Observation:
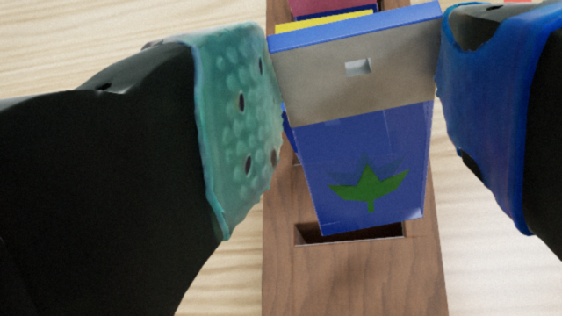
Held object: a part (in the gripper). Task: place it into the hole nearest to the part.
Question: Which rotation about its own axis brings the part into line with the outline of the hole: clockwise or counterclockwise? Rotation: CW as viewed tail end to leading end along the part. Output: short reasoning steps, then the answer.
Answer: Across its leading end, its midline runs from (321, 230) to (422, 212)
Matched to the hole, that would run from (320, 224) to (423, 218)
So it's rolled about 8° counterclockwise
Answer: clockwise

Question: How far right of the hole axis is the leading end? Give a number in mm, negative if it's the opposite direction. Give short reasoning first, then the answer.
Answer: Leading end at (371, 221), hole at (347, 229)
Gap along the axis ≈ 4.1 mm
Pushed straight in, it lands at (373, 227)
Its miss has a component of 25.1 px right
Scale that way ≈ 3.87 px/mm
Offset = 25.1 / 3.87 = 6.5 mm
Answer: 6.5

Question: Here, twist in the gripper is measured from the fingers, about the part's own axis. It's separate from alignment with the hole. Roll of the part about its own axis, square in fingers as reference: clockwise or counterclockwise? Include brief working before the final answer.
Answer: Across its leading end, its midline runs from (321, 230) to (422, 212)
Square in the fingers, that would run from (320, 225) to (423, 218)
So it's rolled about 7° counterclockwise
Answer: counterclockwise

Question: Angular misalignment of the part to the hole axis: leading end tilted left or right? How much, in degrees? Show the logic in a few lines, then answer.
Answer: Leading end at (371, 221)
50 mm back along its center line: (361, 117)
If it were straight, that would be at (337, 123)
The difference has a component of 24.1 px right
At about 5.47 px/mm, that's 24.1 / 5.47 = 4.4 mm
Its tail end leans asin(4.4 / 50) = 5° that way, so its leading end points left
Answer: left, 5°
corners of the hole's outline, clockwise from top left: (293, 223), (402, 213), (404, 236), (293, 246)
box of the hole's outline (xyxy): [293, 213, 404, 246]
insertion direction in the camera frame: [0.25, 0.45, 0.86]
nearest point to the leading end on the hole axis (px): (344, 224)
